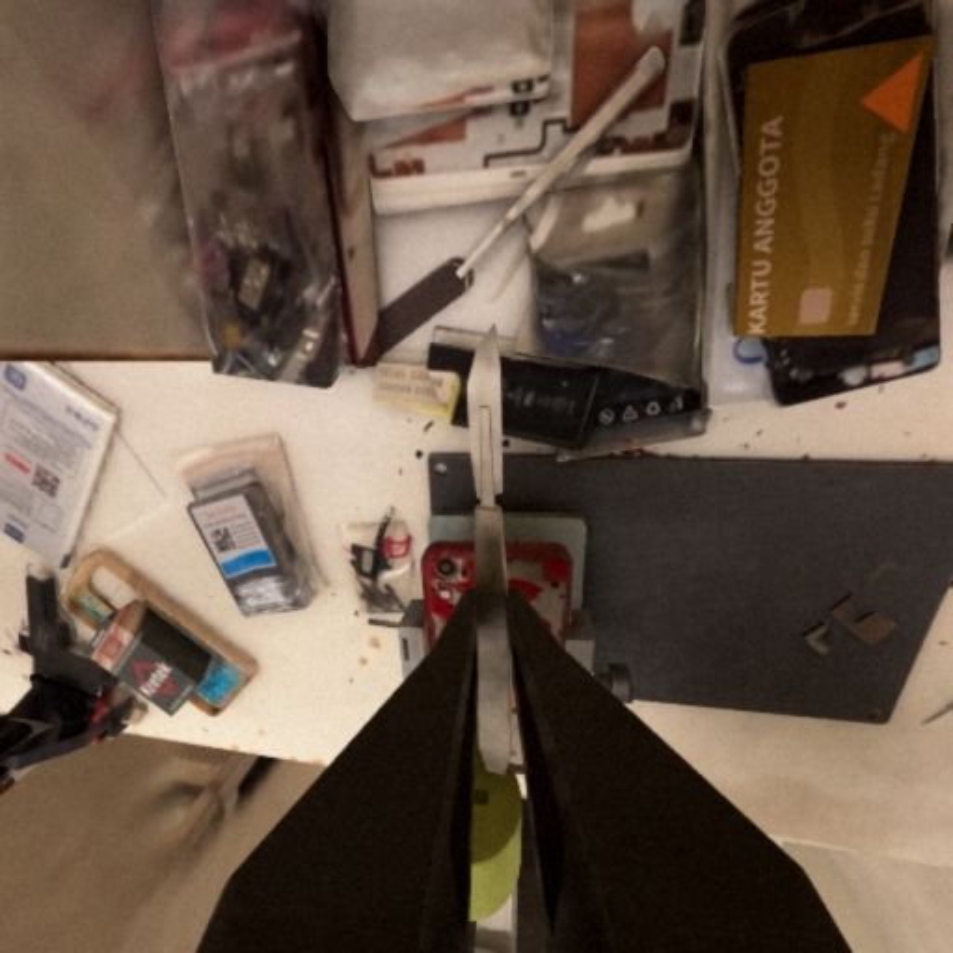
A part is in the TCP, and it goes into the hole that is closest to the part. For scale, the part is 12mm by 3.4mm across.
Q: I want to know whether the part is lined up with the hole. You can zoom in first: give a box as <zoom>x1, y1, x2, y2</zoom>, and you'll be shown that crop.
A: <zoom>400, 660, 590, 850</zoom>
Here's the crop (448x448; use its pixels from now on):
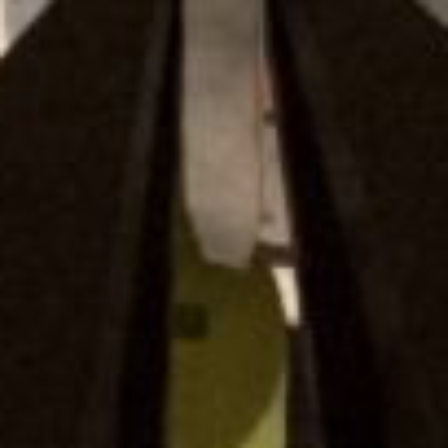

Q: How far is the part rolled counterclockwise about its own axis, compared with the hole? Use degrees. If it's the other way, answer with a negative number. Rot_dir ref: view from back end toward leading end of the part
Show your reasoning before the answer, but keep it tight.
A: Across its leading end, its midline runs from (203, 251) to (251, 263)
Matched to the hole, that would run from (203, 255) to (251, 259)
So it's rolled about 9° clockwise
Answer: -9

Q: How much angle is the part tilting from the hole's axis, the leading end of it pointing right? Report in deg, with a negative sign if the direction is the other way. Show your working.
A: Leading end at (227, 257)
30 mm back along its center line: (221, 102)
If it were straight, that would be at (226, 106)
The difference has a component of 4.1 px left
At about 7.16 px/mm, that's 4.1 / 7.16 = 0.6 mm
Its back end leans asin(0.6 / 30) = 1° that way, so its leading end points right
Answer: 1

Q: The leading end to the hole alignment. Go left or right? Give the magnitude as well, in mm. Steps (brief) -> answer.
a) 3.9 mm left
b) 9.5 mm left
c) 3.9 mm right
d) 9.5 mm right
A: Leading end at (227, 257), hole at (165, 319)
Gap along the axis ≈ 8.0 mm
Pushed straight in, it lands at (227, 293)
Its miss has a component of 62.6 px right
Scale that way ≈ 6.61 px/mm
Offset = 62.6 / 6.61 = 9.5 mm
Answer: b

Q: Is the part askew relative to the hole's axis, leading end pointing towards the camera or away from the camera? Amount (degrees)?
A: 1° towards

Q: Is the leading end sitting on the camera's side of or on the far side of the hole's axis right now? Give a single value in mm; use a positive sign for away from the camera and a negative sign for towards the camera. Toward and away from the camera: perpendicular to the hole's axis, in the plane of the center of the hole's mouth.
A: 3.2

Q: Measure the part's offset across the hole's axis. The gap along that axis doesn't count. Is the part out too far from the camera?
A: Yes
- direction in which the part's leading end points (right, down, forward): [0.04, 0.96, 0.29]
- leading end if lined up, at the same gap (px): (164, 282)
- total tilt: 2°
